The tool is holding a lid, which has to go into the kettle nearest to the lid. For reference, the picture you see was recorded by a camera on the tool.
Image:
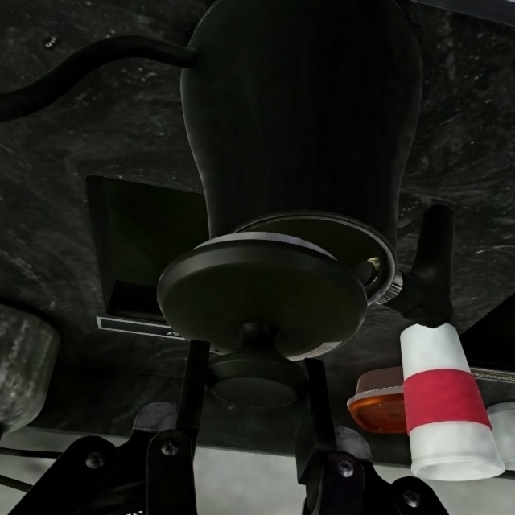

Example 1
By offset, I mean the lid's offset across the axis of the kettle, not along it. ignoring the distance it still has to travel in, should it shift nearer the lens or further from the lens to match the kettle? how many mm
further from the lens, 10 mm

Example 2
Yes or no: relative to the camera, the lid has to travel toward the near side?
No

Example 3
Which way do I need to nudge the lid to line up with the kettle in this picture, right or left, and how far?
Right, 17 mm
